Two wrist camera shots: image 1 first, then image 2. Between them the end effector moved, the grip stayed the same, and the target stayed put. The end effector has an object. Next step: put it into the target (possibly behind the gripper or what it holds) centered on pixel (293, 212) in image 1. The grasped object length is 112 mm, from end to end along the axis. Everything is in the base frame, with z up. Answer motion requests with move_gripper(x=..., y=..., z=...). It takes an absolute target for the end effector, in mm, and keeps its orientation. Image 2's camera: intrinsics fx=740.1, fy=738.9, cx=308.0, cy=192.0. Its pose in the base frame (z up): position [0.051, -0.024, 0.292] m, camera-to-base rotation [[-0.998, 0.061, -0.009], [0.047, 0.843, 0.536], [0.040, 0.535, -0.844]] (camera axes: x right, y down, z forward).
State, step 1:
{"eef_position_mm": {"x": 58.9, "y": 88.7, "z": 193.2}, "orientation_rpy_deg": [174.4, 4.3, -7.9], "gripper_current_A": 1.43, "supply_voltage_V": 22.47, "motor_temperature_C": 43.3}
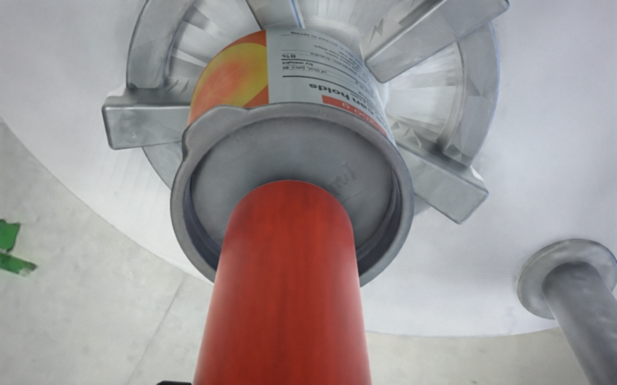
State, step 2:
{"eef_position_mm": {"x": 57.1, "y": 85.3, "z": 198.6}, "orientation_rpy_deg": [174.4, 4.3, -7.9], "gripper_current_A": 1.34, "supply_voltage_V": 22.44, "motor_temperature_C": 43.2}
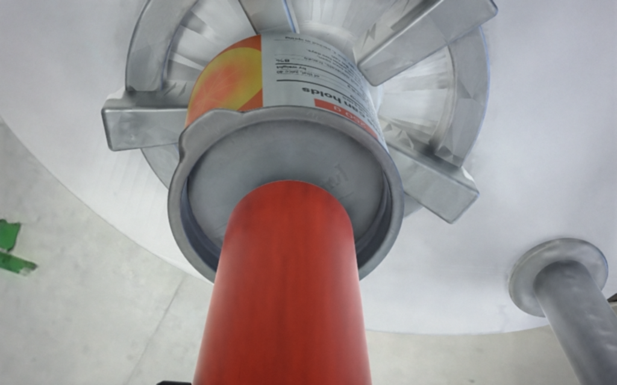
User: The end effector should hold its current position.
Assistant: move_gripper(x=57.1, y=85.3, z=198.6)
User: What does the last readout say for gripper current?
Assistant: 1.34 A
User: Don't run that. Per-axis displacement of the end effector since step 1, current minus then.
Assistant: {"x": -1.8, "y": -3.4, "z": 5.4}
